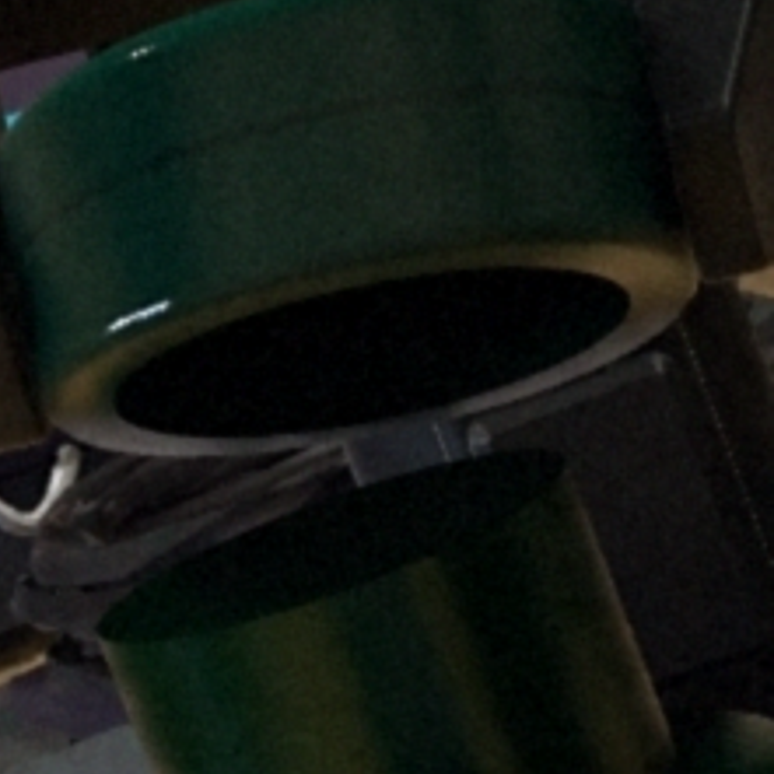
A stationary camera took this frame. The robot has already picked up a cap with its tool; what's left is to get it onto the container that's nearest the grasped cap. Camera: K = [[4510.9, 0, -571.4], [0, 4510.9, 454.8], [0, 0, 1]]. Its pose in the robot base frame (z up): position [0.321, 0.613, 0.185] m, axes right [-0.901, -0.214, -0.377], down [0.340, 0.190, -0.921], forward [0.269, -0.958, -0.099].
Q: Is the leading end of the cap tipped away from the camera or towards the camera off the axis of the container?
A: towards

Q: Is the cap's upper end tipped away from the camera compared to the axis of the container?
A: yes

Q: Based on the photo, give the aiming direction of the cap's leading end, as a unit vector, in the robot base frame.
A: [0.12, 0.42, -0.90]

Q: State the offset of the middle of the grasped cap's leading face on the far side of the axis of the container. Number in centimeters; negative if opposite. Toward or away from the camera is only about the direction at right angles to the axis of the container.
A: -1.0

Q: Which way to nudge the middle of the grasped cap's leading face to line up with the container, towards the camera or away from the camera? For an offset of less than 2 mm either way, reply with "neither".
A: away

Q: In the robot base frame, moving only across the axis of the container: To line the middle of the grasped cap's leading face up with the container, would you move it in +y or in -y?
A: -y

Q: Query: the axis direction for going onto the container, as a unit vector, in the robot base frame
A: [0.00, 0.00, -1.00]

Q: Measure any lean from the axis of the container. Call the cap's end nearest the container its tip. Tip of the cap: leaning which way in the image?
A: Left

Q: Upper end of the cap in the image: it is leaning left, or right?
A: right

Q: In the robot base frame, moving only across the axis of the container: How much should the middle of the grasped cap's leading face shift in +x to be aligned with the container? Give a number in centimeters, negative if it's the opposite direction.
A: 0.7

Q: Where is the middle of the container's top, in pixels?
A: (327, 545)

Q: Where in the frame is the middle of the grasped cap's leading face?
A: (369, 356)

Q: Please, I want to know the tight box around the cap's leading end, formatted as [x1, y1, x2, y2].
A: [44, 241, 701, 459]

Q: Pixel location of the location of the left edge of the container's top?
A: (92, 631)

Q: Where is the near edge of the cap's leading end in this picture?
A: (364, 263)

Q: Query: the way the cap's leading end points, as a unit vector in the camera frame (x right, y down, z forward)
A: [0.14, 0.95, -0.28]

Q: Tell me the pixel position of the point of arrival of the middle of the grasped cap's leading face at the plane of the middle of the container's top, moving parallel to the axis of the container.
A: (438, 535)
